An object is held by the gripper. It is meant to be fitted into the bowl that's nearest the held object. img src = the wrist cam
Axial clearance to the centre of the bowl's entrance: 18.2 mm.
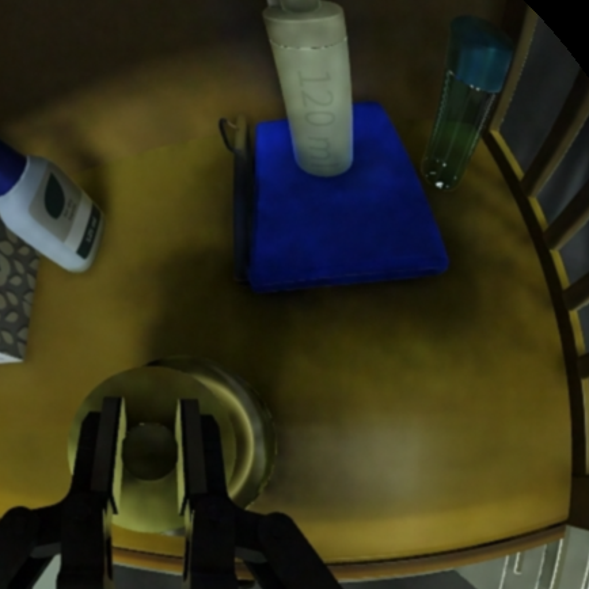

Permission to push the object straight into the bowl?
Not yet. Tilt the object's back end 22.2° away from the camera, pivoting on its leading end. Move the object 1 mm up in the image and 4 mm toward the camera. Then slide it straight in.
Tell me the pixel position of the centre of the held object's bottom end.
(151, 449)
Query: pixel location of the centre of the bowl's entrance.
(173, 446)
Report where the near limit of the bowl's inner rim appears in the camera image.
(260, 439)
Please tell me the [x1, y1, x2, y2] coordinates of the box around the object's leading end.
[68, 366, 235, 531]
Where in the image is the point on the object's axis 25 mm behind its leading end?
(149, 451)
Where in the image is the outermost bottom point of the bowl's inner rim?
(178, 531)
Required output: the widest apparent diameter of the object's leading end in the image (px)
168 px
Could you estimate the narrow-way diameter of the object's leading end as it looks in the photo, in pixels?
165 px
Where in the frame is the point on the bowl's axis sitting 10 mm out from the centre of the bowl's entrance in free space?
(165, 446)
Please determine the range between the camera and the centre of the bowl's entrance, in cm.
16.9 cm
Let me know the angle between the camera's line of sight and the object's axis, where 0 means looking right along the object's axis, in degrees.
2.0°
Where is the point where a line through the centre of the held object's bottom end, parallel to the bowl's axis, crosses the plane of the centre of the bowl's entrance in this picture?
(166, 449)
